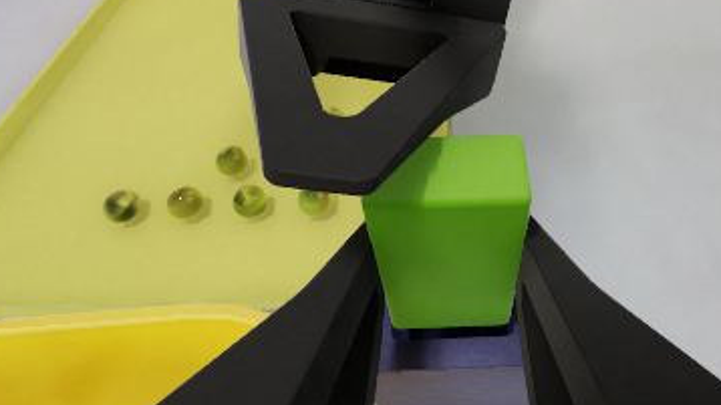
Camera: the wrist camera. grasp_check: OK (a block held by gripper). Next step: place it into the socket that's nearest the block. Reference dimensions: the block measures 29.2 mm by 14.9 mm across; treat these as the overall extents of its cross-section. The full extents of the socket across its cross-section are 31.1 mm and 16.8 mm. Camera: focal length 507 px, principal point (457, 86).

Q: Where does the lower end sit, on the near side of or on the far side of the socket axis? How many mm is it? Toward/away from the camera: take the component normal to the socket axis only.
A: 0.0 mm
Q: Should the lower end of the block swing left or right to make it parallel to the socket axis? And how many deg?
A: 3° right
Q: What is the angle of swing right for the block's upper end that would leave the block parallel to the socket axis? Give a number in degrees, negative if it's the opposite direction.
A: -3
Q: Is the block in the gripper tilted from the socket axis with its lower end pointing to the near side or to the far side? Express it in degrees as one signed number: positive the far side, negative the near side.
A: 1
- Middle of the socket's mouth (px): (452, 304)
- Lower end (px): (450, 299)
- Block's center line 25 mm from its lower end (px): (449, 254)
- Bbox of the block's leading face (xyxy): [392, 269, 509, 331]
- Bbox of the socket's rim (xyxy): [390, 270, 515, 341]
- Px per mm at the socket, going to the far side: 3.8
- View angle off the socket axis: 22°
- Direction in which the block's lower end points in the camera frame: [0.00, 0.70, 0.71]
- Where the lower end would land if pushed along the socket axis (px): (451, 304)
